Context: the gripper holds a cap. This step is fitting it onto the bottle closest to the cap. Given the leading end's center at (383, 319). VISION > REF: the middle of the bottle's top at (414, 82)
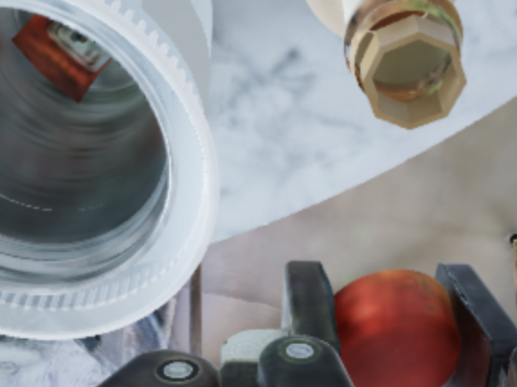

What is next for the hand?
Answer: Tilt the cap's back end 5.8° left, pivoting on its leading end. Move the cap 13 mm right and 29 mm closer to the camera. Then push it straight on.
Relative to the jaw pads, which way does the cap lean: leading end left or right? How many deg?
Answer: 1.7° left
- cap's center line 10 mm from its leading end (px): (393, 354)
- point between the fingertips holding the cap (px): (373, 304)
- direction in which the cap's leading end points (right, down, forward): [-0.05, -0.62, 0.78]
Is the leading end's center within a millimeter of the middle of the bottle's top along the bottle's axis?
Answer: no
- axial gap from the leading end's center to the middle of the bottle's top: 38 mm
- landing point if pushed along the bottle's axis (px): (372, 212)
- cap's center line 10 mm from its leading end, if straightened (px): (387, 354)
